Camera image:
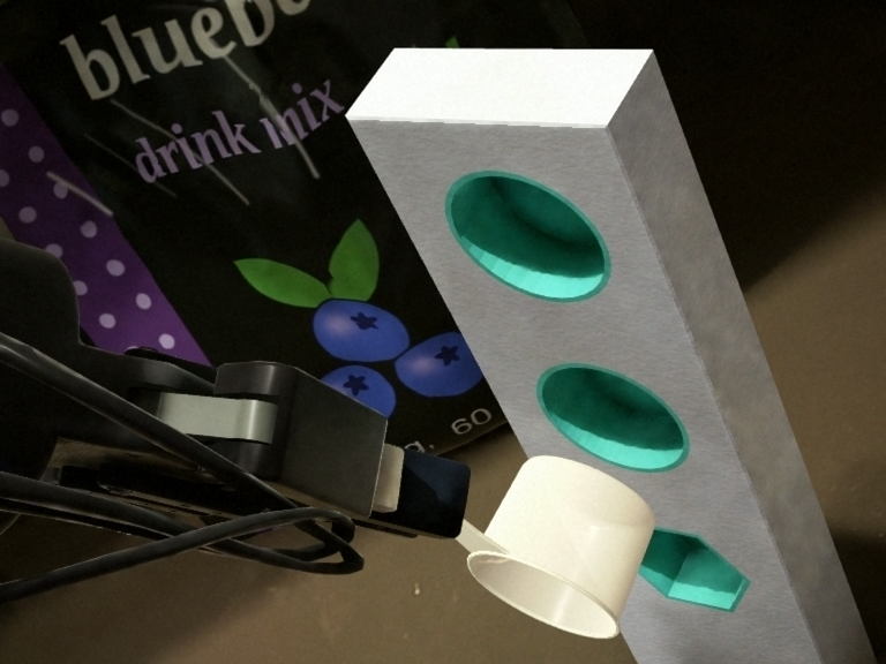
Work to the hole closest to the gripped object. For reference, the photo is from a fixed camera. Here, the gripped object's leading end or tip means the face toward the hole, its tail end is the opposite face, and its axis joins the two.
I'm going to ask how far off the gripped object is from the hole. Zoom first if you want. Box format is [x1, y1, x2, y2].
[360, 244, 780, 664]
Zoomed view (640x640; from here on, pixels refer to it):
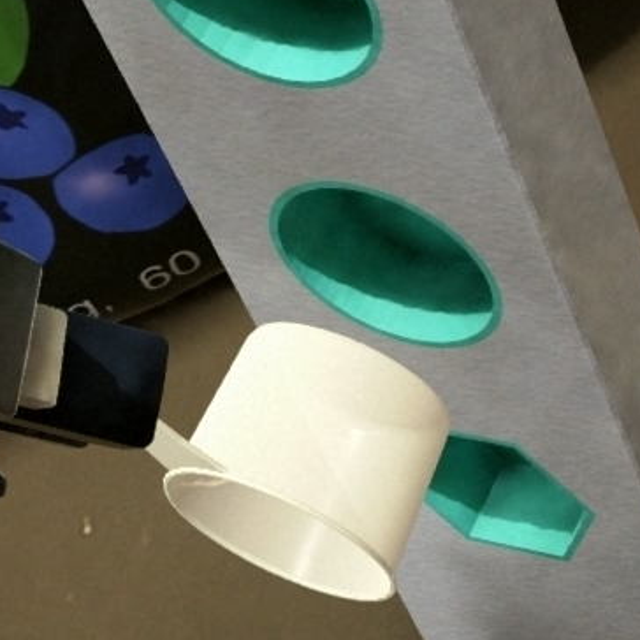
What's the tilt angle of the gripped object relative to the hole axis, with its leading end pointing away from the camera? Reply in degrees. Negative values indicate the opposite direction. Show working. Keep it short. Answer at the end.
If it were straight, the gripped object would be seen about 61° from end-on
It's seen about 70° from end-on
Its tail end leans 70 - 61 = 9° away from the camera, so its leading end points toward the camera
Answer: -9
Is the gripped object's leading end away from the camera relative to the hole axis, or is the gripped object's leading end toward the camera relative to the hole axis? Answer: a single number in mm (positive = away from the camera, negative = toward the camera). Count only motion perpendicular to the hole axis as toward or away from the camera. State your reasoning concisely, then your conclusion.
Leading end at [351, 377], hole at [383, 266]
Gap along the axis ≈ 18.9 mm
Pushed straight in, it lands at [389, 305]
Its miss has a component of 31.9 px away from the camera
Scale that way ≈ 2.52 px/mm
Offset = 31.9 / 2.52 = 12.7 mm
Answer: 12.7
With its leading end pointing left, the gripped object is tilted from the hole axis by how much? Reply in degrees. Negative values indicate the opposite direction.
3
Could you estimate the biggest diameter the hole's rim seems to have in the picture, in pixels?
235 px
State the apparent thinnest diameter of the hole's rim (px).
120 px
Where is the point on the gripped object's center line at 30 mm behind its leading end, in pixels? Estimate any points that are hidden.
[290, 507]
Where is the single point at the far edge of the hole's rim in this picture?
[356, 318]
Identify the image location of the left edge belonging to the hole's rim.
[280, 211]
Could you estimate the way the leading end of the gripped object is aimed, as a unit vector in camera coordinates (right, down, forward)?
[0.43, -0.82, 0.39]
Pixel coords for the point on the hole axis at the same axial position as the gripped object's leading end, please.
[345, 339]
